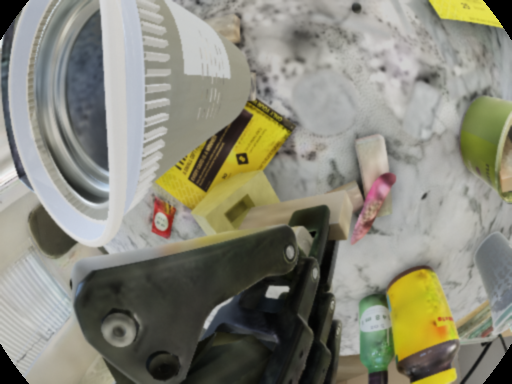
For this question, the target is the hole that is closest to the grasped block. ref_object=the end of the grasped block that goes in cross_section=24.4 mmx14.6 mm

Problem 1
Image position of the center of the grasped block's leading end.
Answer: (249, 225)

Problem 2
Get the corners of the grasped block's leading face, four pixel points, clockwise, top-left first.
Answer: (250, 207), (261, 219), (247, 244), (235, 231)

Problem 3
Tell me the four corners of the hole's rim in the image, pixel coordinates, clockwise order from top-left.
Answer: (223, 213), (247, 193), (257, 209), (234, 229)

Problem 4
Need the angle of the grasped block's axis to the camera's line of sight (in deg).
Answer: 44

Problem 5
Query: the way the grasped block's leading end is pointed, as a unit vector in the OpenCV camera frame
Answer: [-0.71, 0.18, 0.68]

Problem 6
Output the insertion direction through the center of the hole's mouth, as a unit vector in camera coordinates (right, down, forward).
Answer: [-0.55, 0.02, 0.83]

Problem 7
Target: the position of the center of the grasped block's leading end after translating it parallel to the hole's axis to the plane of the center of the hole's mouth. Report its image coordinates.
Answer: (245, 224)

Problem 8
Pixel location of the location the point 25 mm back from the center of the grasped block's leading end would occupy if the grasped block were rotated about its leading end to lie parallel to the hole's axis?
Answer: (269, 229)

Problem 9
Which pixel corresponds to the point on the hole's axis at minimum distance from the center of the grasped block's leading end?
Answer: (244, 211)

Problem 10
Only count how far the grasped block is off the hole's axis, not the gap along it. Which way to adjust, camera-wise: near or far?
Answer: Near.

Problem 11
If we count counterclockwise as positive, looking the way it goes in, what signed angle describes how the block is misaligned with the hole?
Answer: 8°

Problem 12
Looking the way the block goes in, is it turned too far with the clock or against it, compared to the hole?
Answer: Against it

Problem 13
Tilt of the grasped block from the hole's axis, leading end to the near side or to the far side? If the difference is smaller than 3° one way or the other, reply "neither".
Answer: near side

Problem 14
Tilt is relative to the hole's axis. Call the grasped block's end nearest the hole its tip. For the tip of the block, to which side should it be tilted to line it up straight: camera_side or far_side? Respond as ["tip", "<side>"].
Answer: ["tip", "far_side"]

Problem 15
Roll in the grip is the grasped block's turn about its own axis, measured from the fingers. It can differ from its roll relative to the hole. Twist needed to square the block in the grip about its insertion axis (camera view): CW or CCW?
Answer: CW

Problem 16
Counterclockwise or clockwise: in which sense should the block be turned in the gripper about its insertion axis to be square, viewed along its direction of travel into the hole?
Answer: Clockwise

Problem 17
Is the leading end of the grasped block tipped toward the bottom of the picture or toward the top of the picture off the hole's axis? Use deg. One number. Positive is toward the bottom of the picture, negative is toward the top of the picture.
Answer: 12

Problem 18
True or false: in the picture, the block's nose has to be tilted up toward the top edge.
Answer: True
